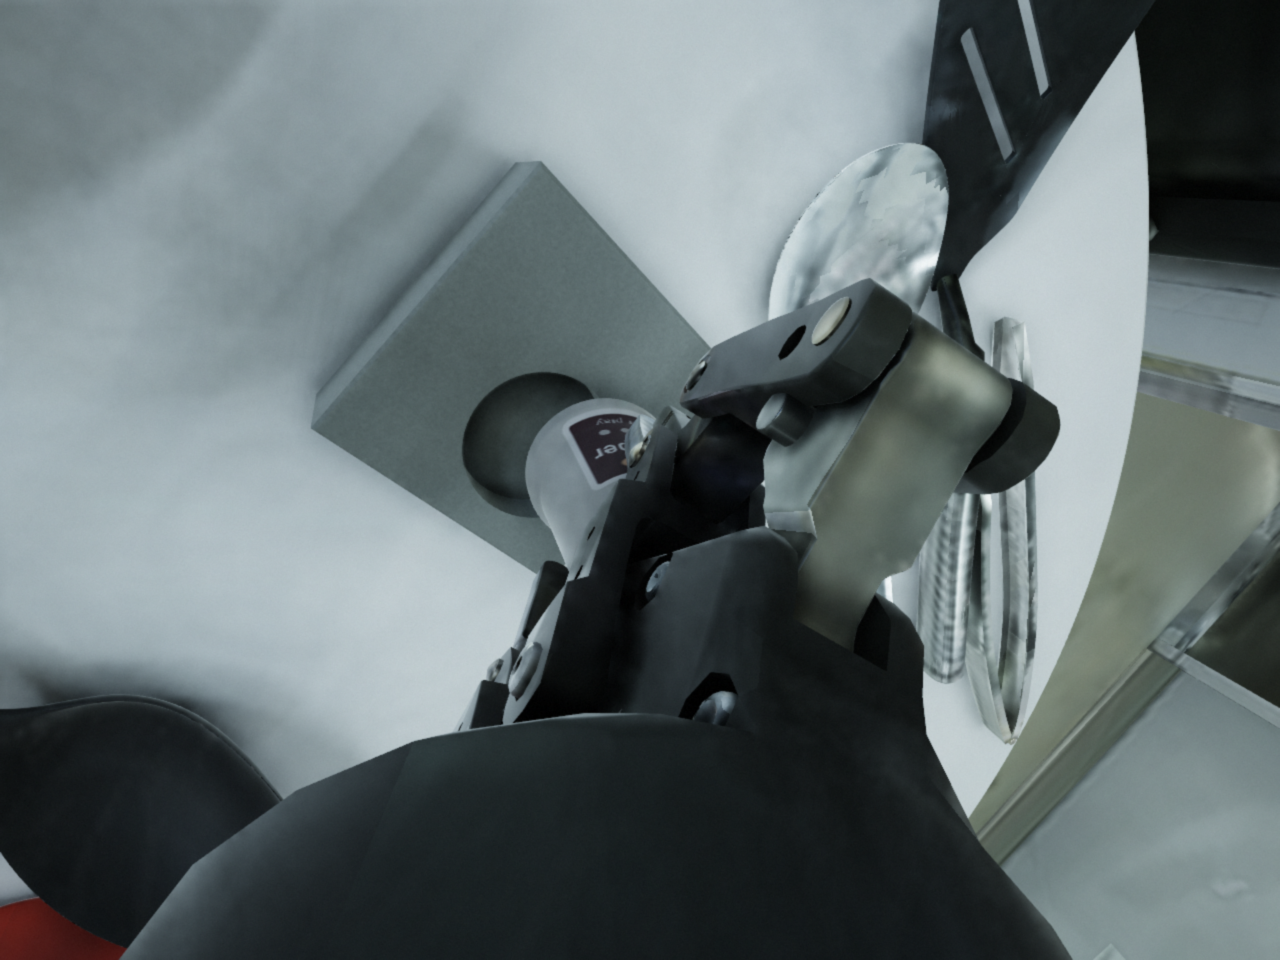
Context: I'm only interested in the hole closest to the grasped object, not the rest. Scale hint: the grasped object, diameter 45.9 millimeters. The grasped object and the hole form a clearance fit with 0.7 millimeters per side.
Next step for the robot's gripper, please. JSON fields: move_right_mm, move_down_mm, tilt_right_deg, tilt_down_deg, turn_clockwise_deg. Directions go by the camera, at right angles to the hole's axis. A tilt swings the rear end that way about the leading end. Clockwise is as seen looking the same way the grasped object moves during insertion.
{"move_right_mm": -15.6, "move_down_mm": -5.3, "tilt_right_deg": 6, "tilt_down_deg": -3, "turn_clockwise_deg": 0}
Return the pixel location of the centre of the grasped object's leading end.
[600, 468]
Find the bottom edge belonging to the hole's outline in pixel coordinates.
[545, 516]
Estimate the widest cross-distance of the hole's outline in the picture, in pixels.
154 px
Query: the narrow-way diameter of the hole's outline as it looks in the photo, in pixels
142 px
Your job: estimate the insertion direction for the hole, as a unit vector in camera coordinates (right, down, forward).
[-0.36, -0.39, 0.85]
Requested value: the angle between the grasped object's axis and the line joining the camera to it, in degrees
28.6 degrees
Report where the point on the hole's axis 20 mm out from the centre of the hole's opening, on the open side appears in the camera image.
[558, 473]
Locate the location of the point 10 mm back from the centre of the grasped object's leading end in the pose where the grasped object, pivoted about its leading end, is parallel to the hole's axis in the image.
[610, 480]
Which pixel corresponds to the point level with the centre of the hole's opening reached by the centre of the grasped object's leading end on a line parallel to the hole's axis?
[590, 456]
